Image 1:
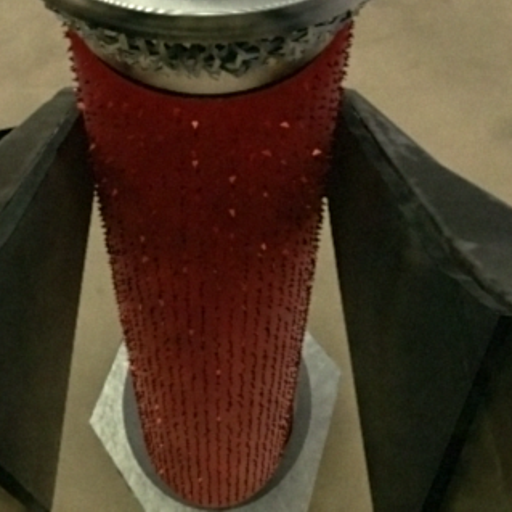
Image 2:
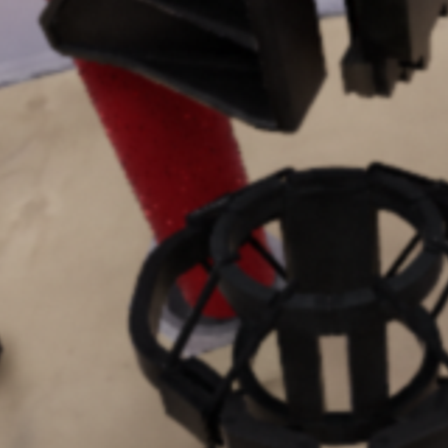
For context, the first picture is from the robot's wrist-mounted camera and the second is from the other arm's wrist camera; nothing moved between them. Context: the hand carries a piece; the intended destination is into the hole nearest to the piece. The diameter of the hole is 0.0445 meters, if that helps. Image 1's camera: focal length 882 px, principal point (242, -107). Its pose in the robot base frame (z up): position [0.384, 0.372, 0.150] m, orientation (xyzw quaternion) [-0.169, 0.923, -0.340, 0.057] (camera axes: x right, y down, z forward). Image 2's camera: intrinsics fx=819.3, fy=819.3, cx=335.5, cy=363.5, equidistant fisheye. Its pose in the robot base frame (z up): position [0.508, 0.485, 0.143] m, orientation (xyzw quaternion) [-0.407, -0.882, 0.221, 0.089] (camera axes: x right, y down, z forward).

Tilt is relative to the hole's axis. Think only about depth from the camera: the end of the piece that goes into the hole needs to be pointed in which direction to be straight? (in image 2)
Away from the camera
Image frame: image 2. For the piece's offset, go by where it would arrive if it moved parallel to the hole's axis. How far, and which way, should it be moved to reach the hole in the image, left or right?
6.1 mm left
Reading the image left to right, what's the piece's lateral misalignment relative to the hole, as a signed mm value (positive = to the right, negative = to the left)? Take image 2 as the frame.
+6.1 mm
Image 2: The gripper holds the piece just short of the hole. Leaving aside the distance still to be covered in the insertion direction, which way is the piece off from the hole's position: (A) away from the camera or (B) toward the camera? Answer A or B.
B
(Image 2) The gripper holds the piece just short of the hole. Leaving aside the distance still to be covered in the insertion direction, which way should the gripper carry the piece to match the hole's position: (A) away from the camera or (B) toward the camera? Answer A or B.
A
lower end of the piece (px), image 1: (216, 425)
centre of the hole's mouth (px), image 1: (217, 396)
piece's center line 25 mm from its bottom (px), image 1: (215, 394)
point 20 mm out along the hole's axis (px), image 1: (216, 380)
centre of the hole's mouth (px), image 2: (213, 278)
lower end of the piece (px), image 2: (228, 279)
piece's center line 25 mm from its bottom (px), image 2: (213, 240)
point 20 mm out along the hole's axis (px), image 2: (205, 250)
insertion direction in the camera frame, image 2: [0.02, 0.46, 0.89]
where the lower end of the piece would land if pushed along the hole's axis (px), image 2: (229, 284)
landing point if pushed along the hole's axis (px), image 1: (216, 427)
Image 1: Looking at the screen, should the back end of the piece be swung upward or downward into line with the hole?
downward
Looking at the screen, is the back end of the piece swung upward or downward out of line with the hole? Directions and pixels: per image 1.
upward
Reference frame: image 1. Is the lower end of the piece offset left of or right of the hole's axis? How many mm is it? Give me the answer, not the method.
0.1 mm left
